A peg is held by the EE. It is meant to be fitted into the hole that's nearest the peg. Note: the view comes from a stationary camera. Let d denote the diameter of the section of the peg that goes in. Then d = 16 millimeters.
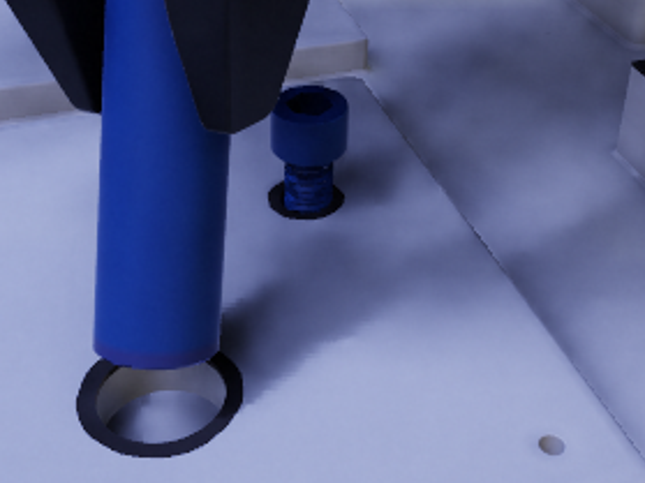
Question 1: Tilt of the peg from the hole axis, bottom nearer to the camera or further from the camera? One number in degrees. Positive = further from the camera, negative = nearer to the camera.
-23
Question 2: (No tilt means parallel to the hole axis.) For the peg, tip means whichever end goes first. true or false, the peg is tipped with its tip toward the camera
true
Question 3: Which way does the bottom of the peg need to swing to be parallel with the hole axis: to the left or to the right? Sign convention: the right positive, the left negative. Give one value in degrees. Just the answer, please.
7
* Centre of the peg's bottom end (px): (156,349)
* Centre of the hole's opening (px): (161,393)
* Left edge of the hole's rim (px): (94,402)
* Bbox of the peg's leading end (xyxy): [92, 329, 218, 371]
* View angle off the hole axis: 45 degrees
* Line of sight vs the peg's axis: 70 degrees
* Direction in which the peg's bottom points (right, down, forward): [-0.06, 0.99, 0.13]
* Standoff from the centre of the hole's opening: 8.0 mm
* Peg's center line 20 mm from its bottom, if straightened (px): (145,223)
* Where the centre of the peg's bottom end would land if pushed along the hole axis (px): (160,394)
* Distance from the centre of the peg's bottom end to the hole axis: 0.2 mm
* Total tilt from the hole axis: 24 degrees
